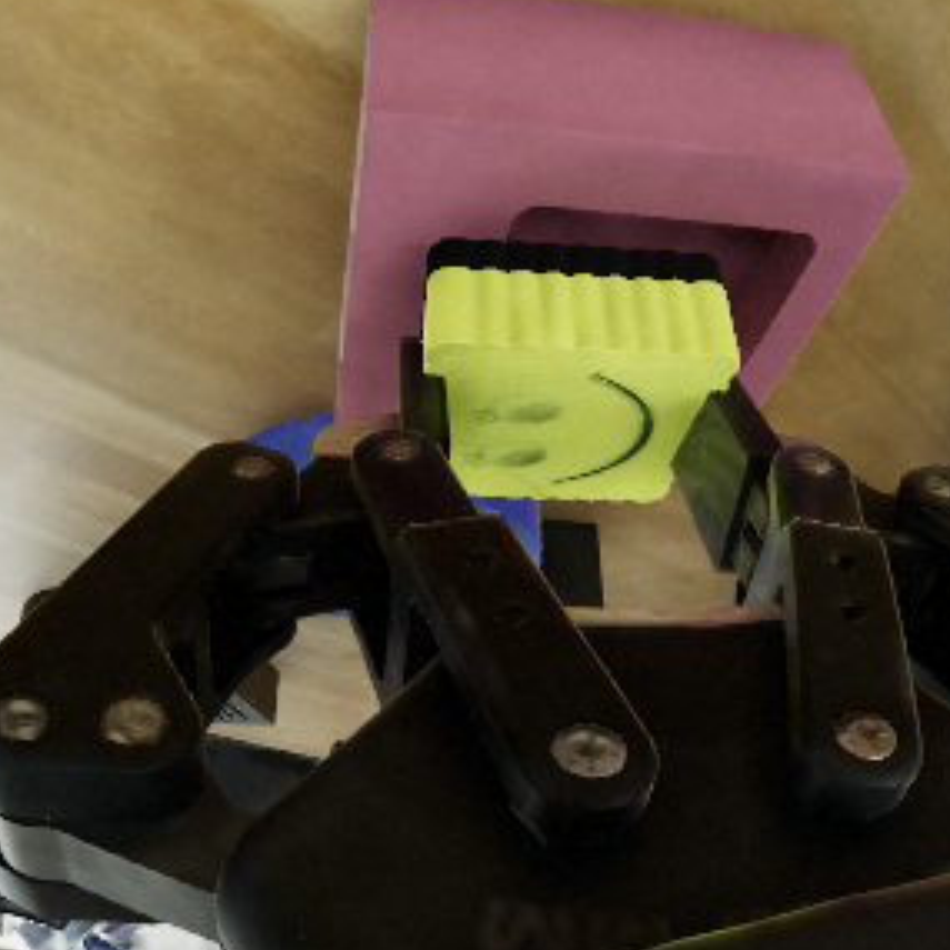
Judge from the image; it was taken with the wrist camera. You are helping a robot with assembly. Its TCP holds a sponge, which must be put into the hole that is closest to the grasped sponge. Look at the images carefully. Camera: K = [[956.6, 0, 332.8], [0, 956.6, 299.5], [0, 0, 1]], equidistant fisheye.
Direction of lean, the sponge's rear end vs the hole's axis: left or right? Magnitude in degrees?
Left, 1 degree
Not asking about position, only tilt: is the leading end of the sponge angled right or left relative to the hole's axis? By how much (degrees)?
Right, 1 degree
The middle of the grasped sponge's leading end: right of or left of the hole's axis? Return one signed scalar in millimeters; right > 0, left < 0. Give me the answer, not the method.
-14.4
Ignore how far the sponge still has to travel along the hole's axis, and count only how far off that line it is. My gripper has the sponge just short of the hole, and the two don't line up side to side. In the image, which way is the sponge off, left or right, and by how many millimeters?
Left, 14.4 mm
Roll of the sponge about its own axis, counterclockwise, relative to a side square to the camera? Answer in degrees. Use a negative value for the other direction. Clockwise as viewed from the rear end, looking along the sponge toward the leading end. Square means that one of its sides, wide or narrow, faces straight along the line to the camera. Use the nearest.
-12
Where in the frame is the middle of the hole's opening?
(632, 323)
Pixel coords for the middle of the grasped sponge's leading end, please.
(556, 334)
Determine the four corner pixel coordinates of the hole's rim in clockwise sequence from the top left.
(516, 203), (825, 235), (714, 411), (461, 396)
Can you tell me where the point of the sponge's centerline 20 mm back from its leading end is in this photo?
(562, 427)
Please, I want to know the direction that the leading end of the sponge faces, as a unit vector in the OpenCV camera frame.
[0.08, -0.78, 0.62]
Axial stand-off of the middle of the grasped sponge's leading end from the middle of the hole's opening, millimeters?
1.4 mm
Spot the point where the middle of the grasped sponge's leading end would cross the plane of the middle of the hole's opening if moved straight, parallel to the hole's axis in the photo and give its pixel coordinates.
(555, 328)
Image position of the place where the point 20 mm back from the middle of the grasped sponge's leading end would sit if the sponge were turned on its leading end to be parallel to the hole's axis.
(565, 426)
